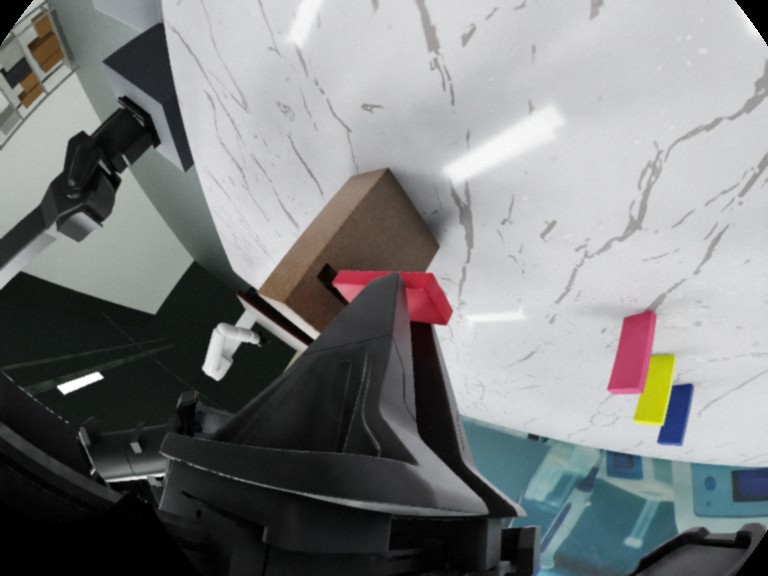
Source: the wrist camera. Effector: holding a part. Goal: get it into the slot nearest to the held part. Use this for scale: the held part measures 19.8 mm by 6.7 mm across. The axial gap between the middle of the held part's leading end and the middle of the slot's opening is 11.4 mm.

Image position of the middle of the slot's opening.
[336, 285]

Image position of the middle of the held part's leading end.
[348, 292]

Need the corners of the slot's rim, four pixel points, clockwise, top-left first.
[326, 262], [355, 292], [346, 306], [315, 277]

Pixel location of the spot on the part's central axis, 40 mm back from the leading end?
[431, 299]

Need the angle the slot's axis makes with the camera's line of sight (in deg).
35 degrees

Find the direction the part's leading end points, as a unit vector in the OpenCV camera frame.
[-0.75, -0.05, 0.66]

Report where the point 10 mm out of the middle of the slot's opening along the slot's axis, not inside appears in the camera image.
[350, 288]

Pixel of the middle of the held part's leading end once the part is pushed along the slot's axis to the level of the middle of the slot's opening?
[333, 288]

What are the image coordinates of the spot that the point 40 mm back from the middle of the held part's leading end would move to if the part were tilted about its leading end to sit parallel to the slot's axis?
[424, 308]

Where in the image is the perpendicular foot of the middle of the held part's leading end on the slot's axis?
[352, 288]

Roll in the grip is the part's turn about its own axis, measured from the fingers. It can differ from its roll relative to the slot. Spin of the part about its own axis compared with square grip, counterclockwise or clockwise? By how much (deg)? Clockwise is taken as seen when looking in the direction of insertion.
clockwise, 2 degrees

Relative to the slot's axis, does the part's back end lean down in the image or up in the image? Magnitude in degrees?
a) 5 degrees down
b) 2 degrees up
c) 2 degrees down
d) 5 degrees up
d

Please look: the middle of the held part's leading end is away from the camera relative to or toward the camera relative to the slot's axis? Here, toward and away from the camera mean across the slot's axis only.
toward

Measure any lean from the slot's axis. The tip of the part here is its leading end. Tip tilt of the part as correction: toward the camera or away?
As correction, the tip should be tilted 4° away from the camera.

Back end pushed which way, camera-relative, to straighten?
Toward the camera.

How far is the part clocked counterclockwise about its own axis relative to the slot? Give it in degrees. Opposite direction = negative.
-4

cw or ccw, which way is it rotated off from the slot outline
cw

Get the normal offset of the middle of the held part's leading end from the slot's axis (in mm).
2.3 mm
